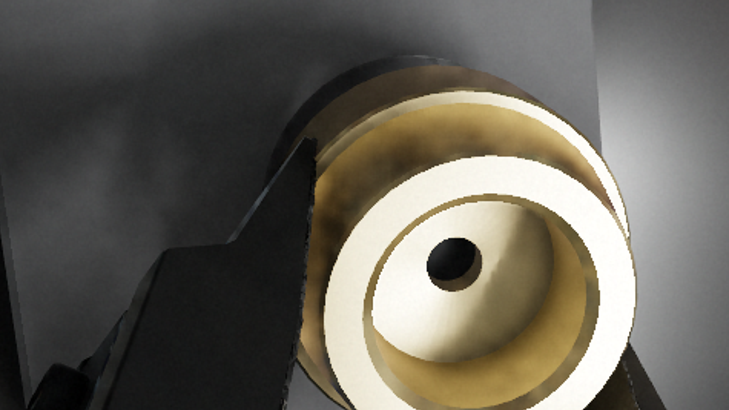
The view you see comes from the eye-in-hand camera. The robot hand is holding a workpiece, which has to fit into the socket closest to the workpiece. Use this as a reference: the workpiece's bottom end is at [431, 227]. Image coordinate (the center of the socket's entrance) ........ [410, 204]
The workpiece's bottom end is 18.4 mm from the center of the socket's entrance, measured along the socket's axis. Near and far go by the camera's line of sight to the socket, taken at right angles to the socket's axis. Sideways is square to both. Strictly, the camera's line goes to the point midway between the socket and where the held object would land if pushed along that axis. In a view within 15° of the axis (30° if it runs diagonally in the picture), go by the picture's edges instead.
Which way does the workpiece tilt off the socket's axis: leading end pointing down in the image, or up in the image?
Up
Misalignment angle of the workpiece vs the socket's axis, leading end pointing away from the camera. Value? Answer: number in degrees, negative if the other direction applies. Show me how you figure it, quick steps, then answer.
Leading end at [431, 227]
20 mm back along its center line: [467, 285]
If it were straight, that would be at [488, 261]
The difference has a component of 4.5 px toward the camera
At about 8.75 px/mm, that's 4.5 / 8.75 = 0.5 mm
Its rear end leans asin(0.5 / 20) = 1° that way, so its leading end points away from the camera
Answer: 1
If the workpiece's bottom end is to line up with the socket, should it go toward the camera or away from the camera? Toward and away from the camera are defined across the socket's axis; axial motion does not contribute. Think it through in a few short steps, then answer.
Leading end at [431, 227], socket at [410, 204]
Gap along the axis ≈ 18.4 mm
Pushed straight in, it lands at [391, 203]
Its miss has a component of 17.6 px toward the camera
Scale that way ≈ 6.83 px/mm
Offset = 17.6 / 6.83 = 2.6 mm
Answer: Away
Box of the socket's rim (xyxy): [262, 55, 547, 350]
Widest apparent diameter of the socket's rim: 299 px
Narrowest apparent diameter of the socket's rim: 280 px
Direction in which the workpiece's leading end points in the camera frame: [-0.20, -0.23, 0.95]
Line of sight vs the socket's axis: 19 degrees
